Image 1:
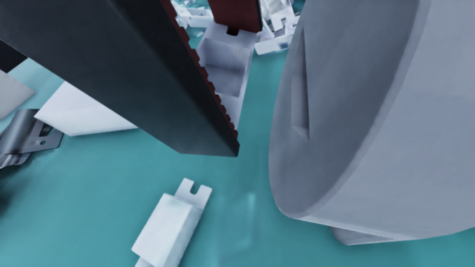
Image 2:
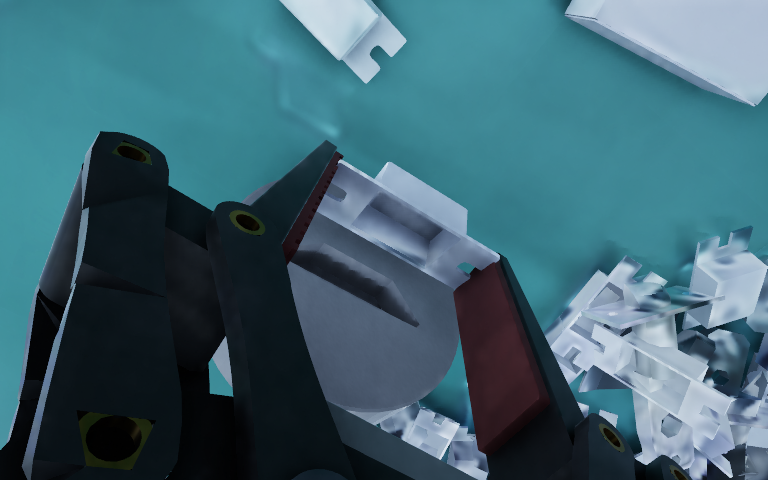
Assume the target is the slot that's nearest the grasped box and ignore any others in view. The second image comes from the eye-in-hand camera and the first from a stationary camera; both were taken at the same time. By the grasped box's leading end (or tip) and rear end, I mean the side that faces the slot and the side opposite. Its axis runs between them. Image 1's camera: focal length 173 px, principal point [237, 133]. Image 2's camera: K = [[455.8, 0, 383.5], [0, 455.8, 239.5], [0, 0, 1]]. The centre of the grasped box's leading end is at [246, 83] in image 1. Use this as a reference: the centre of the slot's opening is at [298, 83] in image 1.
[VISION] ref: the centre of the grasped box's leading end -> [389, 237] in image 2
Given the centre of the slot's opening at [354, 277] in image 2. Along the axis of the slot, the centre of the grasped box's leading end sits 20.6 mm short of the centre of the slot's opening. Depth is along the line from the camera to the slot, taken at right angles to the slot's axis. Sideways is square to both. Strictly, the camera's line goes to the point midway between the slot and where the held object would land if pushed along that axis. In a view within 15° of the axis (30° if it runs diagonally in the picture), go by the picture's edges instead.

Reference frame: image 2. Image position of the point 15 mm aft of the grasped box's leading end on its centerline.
[411, 213]
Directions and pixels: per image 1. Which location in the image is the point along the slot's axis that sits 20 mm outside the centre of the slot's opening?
[249, 74]
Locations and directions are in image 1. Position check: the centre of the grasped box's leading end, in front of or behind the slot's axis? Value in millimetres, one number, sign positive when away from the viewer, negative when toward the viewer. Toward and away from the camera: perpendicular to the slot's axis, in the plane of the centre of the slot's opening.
6
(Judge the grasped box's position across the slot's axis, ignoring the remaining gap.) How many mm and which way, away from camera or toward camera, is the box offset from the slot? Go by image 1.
6 mm away from the camera.
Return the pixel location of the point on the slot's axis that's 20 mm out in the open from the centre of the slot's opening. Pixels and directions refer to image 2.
[380, 248]
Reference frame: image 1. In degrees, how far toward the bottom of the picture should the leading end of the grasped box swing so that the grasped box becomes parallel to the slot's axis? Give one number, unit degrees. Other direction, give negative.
-0.8
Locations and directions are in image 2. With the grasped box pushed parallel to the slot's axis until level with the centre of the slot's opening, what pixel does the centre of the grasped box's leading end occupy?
[362, 266]
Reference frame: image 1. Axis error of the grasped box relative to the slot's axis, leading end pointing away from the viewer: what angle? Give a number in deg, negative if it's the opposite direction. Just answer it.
0.8
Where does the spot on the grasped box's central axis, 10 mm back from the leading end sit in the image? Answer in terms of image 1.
[225, 79]
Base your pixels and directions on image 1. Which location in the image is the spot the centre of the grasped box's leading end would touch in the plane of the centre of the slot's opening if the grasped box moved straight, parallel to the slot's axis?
[292, 92]
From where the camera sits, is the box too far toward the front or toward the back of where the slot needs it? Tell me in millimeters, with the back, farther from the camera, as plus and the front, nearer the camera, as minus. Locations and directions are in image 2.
+7 mm
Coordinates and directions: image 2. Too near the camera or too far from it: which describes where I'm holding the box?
Too far from it.
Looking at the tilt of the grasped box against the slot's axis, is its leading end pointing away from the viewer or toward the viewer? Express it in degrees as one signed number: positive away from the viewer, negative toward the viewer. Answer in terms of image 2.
1.1
